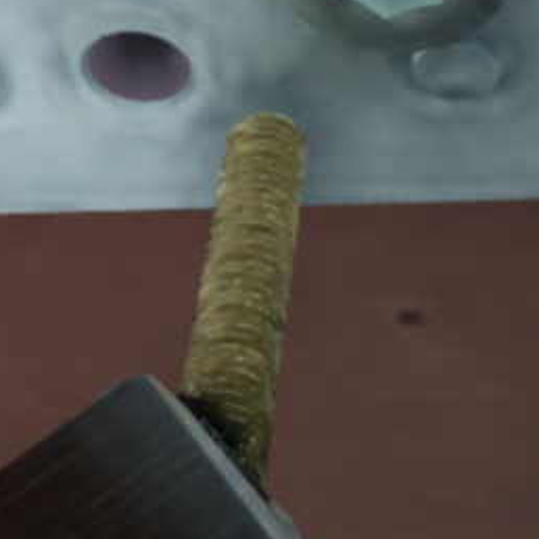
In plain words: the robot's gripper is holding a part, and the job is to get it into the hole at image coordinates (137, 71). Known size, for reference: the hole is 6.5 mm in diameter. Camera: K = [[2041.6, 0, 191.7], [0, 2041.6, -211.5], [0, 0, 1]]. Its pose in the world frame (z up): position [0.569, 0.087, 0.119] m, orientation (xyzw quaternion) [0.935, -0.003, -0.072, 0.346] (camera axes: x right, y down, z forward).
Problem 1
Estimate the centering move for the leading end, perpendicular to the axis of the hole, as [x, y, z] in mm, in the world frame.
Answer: [-8.5, 1.0, 0.0]
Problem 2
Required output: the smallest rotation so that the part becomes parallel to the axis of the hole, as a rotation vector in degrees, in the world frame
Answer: [12, -1, 0]
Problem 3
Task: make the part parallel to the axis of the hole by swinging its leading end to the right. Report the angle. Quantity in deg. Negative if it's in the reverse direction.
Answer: -1
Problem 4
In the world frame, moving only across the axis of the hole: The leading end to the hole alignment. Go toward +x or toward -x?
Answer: -x
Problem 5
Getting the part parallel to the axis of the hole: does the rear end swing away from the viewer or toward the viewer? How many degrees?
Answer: away, 12°
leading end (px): (268, 134)
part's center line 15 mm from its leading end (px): (240, 307)
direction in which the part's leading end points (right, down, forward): [0.13, -0.48, 0.87]
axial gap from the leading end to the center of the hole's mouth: 3.5 mm
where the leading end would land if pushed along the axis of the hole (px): (274, 90)
